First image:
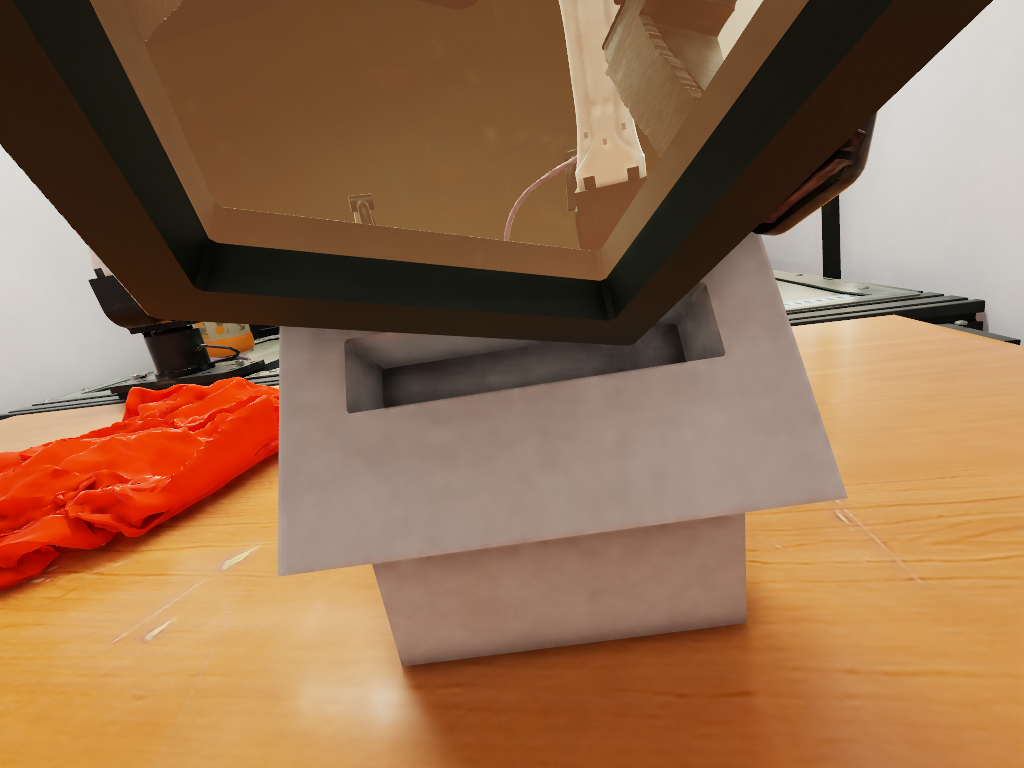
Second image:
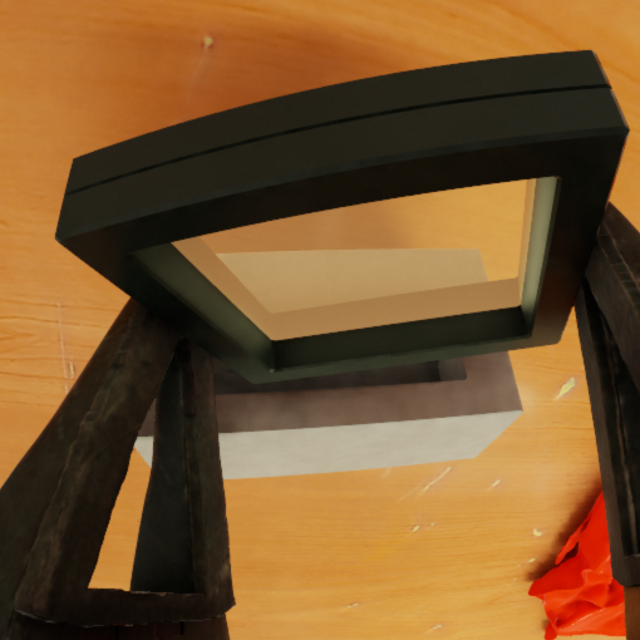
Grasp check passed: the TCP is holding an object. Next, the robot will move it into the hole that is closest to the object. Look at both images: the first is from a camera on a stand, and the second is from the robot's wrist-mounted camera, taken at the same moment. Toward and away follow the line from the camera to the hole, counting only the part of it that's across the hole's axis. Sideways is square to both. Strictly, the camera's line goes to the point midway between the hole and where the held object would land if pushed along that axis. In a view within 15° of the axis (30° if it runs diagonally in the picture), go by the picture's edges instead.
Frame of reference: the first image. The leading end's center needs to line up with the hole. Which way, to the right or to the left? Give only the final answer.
Right
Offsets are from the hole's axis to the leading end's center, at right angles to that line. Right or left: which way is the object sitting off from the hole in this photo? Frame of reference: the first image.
left
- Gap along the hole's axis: 18.1 mm
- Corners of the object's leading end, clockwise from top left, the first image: [172, 237], [619, 282], [633, 347], [149, 320]
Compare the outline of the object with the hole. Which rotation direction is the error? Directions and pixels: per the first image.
Clockwise
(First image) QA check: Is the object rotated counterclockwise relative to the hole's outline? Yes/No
No
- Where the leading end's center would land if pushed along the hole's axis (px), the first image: [450, 339]
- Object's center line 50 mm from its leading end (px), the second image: [347, 217]
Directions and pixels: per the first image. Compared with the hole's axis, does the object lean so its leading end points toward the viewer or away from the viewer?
Toward
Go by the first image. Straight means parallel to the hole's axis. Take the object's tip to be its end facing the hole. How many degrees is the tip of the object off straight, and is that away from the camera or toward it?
2°, toward the camera
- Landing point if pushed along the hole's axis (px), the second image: [385, 372]
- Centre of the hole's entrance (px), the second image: [325, 360]
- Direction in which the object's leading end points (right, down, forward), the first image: [-0.26, 0.40, 0.88]
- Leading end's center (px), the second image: [399, 337]
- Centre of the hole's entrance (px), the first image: [527, 347]
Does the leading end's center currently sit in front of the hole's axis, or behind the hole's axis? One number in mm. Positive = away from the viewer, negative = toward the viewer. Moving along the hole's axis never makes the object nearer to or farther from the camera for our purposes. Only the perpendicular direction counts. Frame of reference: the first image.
7.1
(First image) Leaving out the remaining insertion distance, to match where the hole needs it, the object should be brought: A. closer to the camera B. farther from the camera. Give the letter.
A
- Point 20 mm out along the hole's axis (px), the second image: [333, 319]
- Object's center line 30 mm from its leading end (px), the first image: [452, 118]
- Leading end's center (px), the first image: [425, 297]
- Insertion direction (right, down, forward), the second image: [-0.16, 0.48, 0.86]
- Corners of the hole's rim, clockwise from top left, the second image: [182, 340], [455, 328], [467, 379], [181, 396]
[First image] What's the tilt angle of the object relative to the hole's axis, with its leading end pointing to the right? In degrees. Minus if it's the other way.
-22
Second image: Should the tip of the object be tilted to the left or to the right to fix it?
The tip should be tilted to the left.
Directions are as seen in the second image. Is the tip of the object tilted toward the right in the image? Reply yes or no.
yes
